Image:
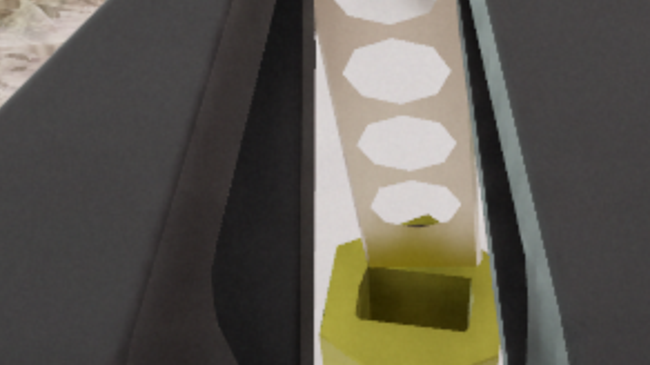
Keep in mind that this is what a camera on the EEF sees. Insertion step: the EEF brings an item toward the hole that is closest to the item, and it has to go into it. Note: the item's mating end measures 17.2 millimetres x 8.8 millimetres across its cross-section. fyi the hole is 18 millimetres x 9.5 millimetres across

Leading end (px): (424, 247)
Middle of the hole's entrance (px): (415, 298)
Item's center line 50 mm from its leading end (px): (397, 31)
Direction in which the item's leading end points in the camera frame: [0.09, 0.57, 0.82]
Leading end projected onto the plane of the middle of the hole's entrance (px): (424, 278)
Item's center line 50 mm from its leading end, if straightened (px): (427, 28)
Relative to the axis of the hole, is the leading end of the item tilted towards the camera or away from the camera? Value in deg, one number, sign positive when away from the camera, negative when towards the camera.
0
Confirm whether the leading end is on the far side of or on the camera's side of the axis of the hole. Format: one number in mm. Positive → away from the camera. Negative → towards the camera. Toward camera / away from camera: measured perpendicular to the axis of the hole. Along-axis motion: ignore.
+3.5
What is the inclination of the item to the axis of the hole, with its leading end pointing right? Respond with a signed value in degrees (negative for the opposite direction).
+4
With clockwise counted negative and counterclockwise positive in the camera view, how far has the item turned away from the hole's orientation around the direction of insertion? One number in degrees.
+6°
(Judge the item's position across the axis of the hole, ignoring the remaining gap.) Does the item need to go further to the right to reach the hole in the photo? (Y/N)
N
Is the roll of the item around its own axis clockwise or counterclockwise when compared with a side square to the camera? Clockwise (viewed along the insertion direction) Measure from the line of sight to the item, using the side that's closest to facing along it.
Clockwise
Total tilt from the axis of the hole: 4°
